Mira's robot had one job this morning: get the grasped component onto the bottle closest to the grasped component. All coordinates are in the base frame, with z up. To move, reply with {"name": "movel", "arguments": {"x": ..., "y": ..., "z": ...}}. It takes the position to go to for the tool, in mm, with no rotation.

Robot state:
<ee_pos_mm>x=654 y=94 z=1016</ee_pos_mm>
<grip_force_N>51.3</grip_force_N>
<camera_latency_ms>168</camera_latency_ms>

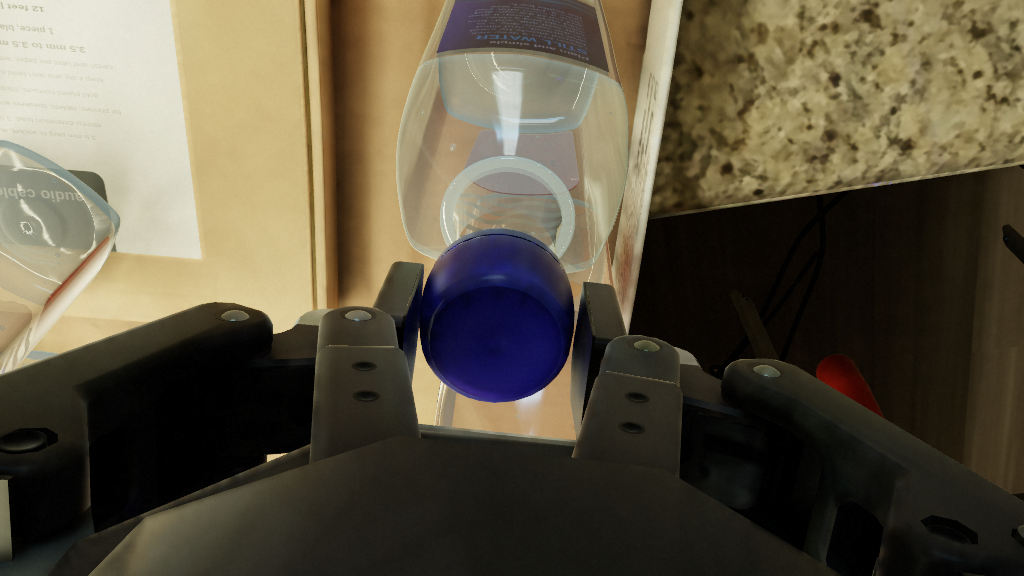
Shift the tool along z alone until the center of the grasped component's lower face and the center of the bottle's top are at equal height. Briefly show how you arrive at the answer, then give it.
Now at x=654 y=94 z=1016
Move by x=0 y=0 z=-15
x: 654 + 0 = 654
y: 94 + 0 = 94
z: 1016 - 15 = 1001
Final answer: {"name": "movel", "arguments": {"x": 654, "y": 94, "z": 1001}}
